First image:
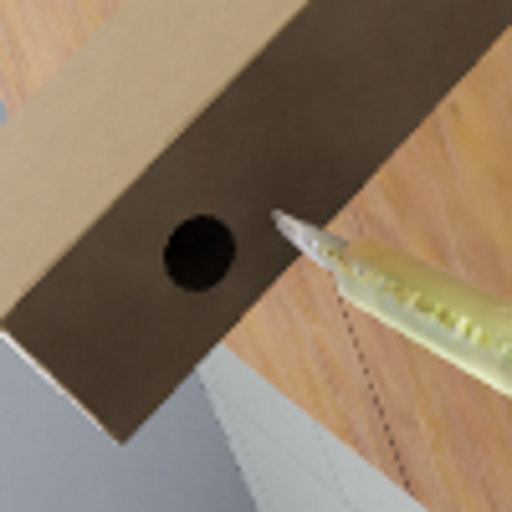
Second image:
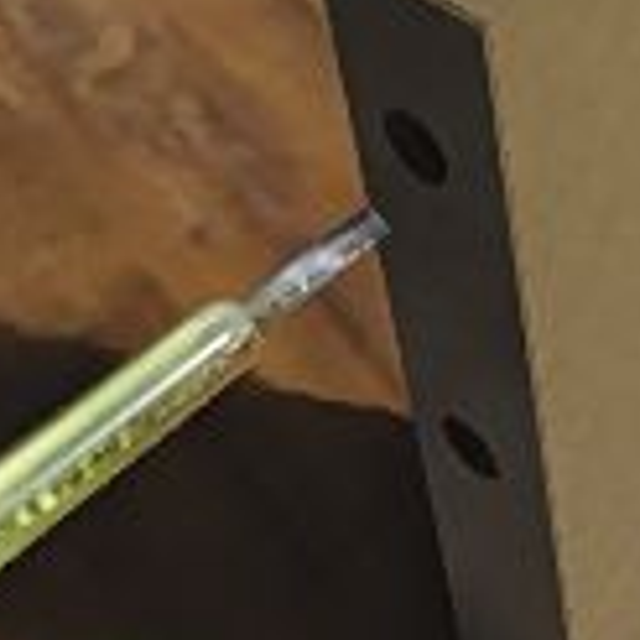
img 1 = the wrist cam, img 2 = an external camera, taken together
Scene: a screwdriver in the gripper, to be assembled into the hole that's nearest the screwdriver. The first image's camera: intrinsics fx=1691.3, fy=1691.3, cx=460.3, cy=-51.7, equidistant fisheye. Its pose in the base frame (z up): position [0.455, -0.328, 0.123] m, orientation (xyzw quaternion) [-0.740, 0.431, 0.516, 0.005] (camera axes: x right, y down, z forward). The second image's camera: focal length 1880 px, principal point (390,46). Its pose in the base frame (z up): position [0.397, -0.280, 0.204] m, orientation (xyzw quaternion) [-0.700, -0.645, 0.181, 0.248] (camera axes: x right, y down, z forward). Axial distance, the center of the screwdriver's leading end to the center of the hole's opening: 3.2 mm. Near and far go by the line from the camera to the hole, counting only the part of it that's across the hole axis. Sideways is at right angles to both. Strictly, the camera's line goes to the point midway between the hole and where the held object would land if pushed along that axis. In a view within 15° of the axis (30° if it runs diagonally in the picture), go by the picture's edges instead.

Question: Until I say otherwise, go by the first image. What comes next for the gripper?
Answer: Move the screwdriver 5.9 mm down in the image and 3.9 mm toward the camera. Then slide it straight in.
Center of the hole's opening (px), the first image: (199,253)
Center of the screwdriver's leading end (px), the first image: (279,223)
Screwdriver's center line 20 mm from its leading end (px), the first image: (394,285)
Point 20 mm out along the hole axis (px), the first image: (306,317)
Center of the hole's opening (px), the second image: (415,146)
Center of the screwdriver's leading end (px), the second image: (379,217)
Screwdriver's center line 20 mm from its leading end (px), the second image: (182,369)
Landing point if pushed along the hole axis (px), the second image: (408,194)
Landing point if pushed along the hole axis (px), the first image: (263,215)
